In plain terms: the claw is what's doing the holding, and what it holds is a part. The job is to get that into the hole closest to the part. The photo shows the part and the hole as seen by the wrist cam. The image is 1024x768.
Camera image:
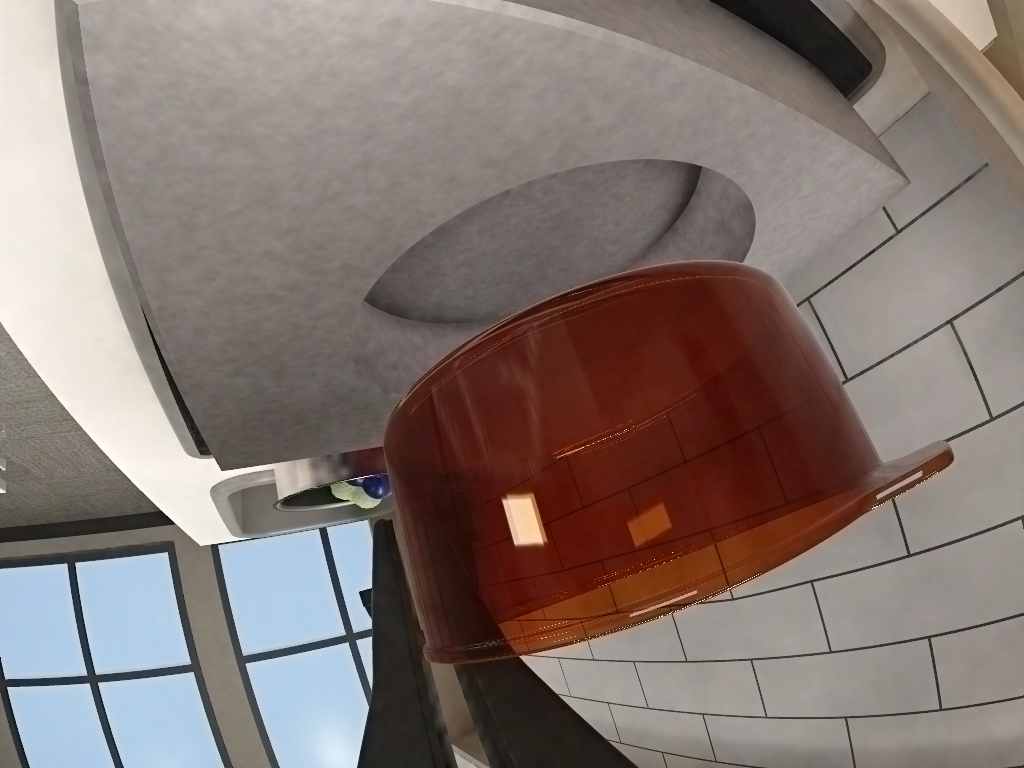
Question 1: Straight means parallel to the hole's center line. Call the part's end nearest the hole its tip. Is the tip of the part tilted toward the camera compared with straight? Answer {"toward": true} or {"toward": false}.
{"toward": false}

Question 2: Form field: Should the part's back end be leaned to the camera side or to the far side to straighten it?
The back end should be leaned 3° to the far side.
